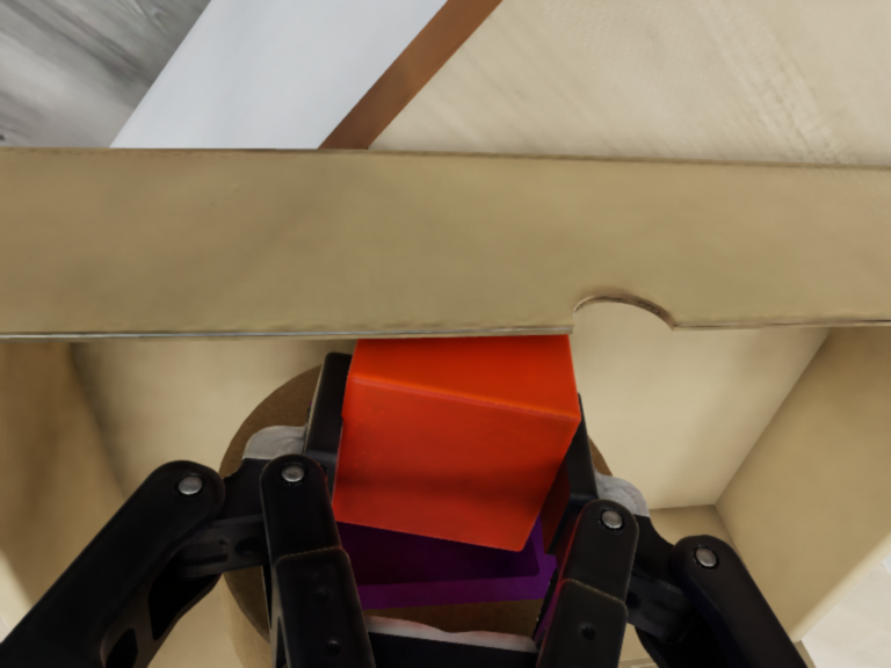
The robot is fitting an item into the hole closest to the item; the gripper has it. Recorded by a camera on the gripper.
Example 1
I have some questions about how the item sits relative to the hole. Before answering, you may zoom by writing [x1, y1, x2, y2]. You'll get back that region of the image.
[290, 248, 710, 668]
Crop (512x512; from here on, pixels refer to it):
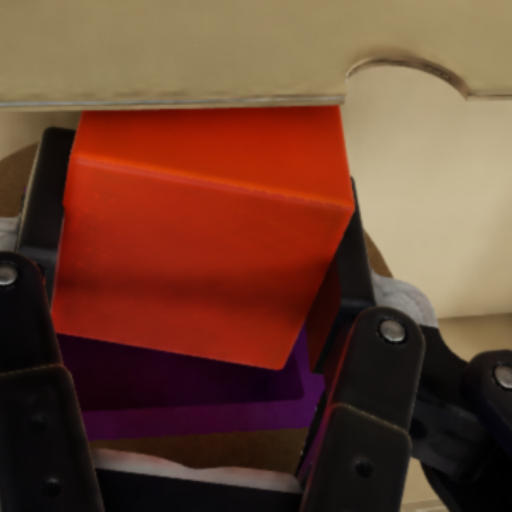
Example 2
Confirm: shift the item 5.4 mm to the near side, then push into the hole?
No. Tilt the item's back end 5° to the near side, pivoting on its leading end. Twist it 12° counterclockwise, as seen from its back end. Then make that move, and slide it straight in.
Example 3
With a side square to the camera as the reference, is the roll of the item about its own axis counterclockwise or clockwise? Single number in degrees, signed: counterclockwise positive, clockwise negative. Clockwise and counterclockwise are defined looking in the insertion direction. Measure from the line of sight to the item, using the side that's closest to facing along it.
7
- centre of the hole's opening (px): (167, 294)
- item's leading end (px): (173, 261)
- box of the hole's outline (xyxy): [47, 202, 306, 413]
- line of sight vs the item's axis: 43°
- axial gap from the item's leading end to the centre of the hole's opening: 5.5 mm
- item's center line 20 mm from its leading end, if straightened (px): (185, 205)
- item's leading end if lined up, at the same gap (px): (170, 280)
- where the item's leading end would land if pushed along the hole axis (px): (169, 275)
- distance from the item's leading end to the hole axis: 5.4 mm
